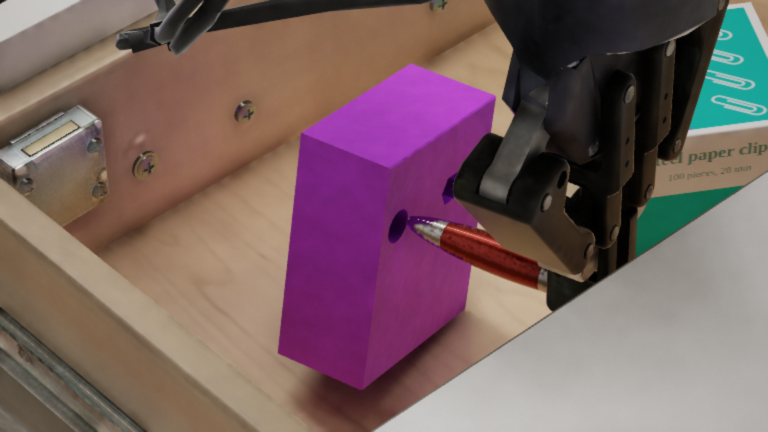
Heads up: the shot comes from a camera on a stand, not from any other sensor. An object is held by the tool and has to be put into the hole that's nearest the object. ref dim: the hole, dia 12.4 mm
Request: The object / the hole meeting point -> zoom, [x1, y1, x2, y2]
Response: [370, 140, 540, 310]
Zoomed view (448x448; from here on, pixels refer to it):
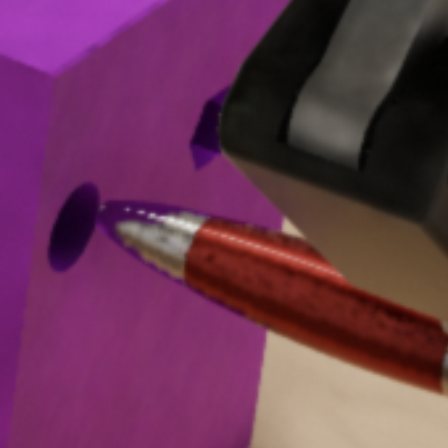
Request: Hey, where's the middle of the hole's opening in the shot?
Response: (73, 227)
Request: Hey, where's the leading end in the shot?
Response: (102, 213)
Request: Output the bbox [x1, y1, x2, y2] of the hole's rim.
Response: [48, 182, 99, 272]
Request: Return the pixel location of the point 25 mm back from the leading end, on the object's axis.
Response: (269, 279)
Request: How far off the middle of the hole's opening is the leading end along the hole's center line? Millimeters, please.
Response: 4.5 mm
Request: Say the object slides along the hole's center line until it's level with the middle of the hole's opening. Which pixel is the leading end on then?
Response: (72, 201)
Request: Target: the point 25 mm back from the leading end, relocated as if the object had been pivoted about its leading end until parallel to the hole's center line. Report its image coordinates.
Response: (269, 281)
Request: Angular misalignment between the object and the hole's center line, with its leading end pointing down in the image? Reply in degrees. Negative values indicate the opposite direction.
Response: 0.6
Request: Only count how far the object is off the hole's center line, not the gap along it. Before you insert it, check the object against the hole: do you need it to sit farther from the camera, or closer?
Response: Farther
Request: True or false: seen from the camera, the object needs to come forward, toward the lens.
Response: False
